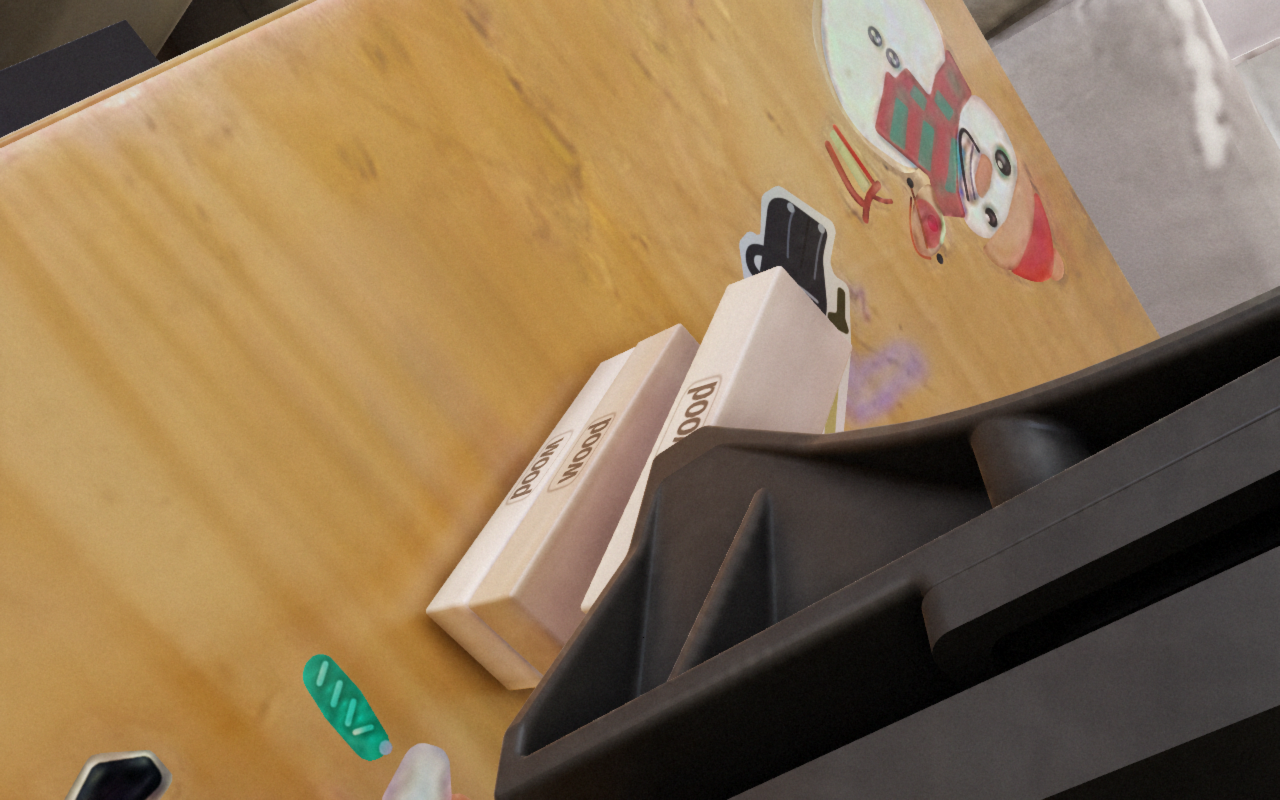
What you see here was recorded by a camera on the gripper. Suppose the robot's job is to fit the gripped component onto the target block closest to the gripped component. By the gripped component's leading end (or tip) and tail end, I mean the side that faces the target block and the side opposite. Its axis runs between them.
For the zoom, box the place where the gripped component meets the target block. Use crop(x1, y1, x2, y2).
crop(340, 230, 910, 800)
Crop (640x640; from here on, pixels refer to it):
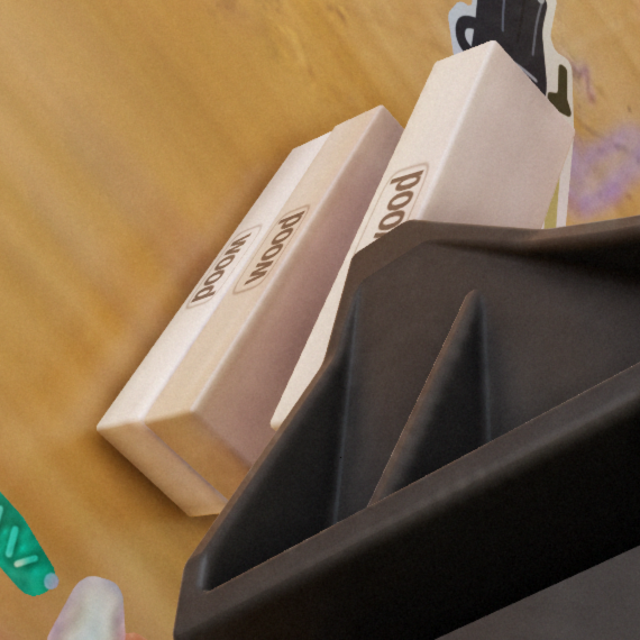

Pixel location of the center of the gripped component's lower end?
(407, 269)

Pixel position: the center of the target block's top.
(343, 287)

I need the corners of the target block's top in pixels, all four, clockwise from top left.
(382, 99), (463, 191), (295, 512), (186, 410)

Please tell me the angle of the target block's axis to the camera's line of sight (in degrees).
43°

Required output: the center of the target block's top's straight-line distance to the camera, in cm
21.2 cm

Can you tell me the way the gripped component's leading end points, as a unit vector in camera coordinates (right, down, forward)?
[-0.66, 0.20, 0.72]

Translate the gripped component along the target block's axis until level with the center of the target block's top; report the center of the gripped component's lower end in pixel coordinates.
(343, 289)

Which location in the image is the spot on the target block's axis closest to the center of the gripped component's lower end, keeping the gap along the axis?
(406, 267)

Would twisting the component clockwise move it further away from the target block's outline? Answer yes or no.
No

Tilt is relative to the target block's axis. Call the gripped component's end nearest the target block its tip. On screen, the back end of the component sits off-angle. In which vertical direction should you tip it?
Up

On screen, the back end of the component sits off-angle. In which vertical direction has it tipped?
Down

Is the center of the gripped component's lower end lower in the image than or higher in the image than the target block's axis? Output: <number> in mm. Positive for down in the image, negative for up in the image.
0

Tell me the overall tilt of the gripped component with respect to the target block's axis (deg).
4°
